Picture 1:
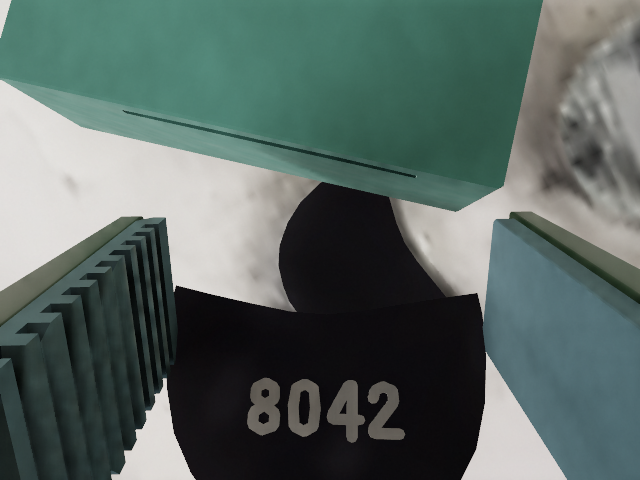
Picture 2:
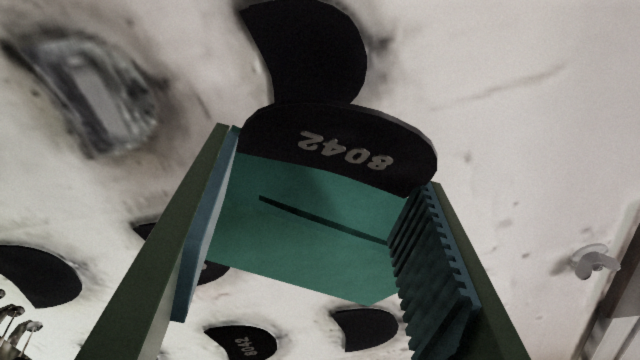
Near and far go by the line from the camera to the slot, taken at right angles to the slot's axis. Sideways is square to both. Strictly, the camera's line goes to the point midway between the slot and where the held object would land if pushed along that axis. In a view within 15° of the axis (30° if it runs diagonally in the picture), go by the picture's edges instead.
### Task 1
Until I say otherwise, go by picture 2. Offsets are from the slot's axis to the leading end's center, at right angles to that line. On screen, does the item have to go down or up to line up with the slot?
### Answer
Down
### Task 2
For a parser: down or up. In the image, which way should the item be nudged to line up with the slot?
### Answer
down
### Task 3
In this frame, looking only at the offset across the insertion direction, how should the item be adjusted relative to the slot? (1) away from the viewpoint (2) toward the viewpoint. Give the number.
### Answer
1
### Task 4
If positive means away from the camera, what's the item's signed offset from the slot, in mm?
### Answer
-9.5 mm
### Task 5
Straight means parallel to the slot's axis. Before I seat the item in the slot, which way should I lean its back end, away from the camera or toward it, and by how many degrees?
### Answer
Away from the camera, by 19 degrees.
